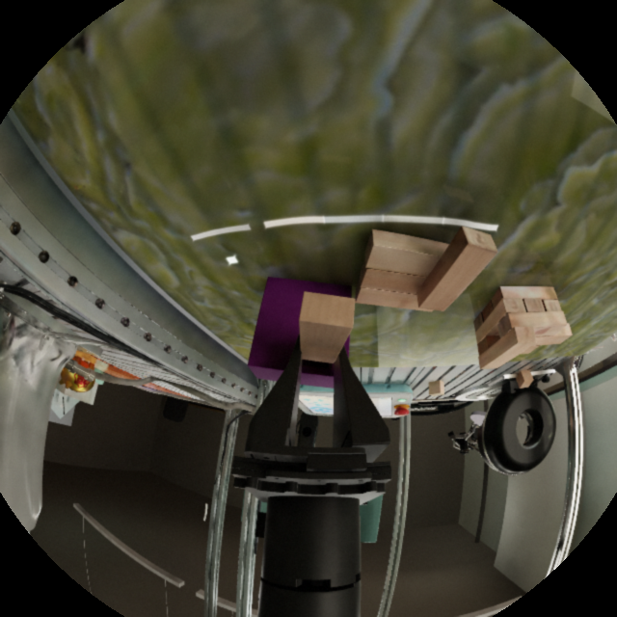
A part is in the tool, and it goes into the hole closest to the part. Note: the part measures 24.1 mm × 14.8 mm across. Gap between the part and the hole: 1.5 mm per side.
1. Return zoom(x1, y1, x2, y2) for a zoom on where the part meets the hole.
zoom(240, 260, 360, 380)
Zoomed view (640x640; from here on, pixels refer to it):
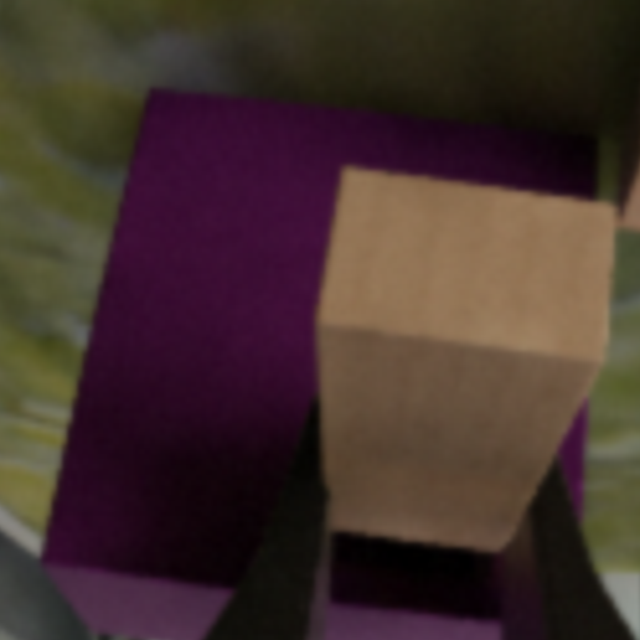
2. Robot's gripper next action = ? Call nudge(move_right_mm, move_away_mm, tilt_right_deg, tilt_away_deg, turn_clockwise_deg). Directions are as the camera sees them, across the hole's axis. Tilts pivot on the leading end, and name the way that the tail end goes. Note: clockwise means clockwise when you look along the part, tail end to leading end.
nudge(-2.1, -0.7, 0, 4, -2)
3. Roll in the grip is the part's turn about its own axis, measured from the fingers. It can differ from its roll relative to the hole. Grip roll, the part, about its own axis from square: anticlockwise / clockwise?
clockwise
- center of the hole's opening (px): [401, 508]
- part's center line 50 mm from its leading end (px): [448, 362]
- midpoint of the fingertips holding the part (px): [429, 427]
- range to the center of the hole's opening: 18.8 cm
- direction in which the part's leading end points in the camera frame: [-0.02, 0.42, 0.91]
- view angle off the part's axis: 15.1°
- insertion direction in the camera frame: [-0.03, 0.48, 0.88]
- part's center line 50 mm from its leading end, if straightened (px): [453, 331]
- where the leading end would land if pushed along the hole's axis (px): [417, 507]
